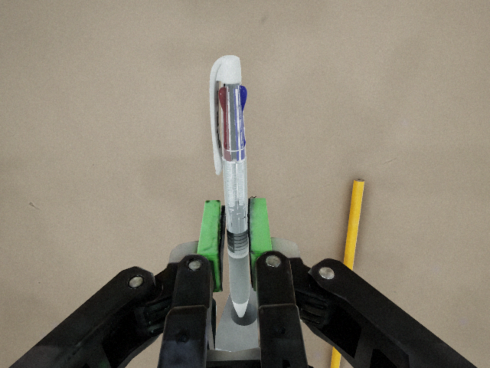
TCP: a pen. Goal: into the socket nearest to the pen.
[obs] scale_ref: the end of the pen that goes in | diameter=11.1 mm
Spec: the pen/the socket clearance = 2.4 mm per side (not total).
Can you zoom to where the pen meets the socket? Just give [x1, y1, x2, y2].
[190, 268, 290, 368]
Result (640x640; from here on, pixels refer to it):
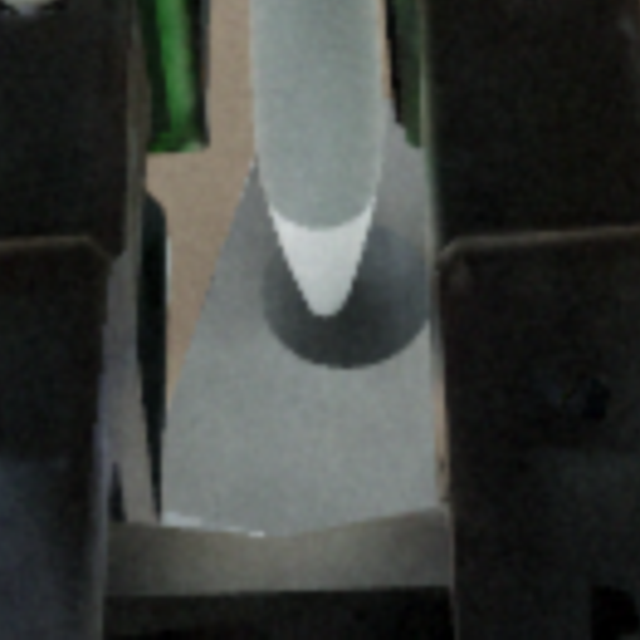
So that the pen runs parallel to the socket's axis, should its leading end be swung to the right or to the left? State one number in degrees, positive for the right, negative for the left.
-0.9
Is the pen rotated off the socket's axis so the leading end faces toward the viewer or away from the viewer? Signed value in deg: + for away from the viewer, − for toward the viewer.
-0.1
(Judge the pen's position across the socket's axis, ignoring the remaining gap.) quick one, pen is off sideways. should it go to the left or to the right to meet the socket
to the right
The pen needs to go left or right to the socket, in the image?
Right
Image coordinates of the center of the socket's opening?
(346, 291)
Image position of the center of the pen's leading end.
(325, 301)
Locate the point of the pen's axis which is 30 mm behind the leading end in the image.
(316, 70)
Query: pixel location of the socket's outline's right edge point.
(432, 290)
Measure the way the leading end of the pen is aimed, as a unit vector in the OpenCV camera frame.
[0.02, 0.85, 0.52]
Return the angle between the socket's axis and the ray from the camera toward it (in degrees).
36.8°
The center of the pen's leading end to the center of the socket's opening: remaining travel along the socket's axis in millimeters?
1.0 mm
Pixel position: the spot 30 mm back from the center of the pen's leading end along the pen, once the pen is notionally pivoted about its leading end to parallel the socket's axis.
(321, 71)
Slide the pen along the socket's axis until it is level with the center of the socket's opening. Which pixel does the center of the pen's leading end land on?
(325, 308)
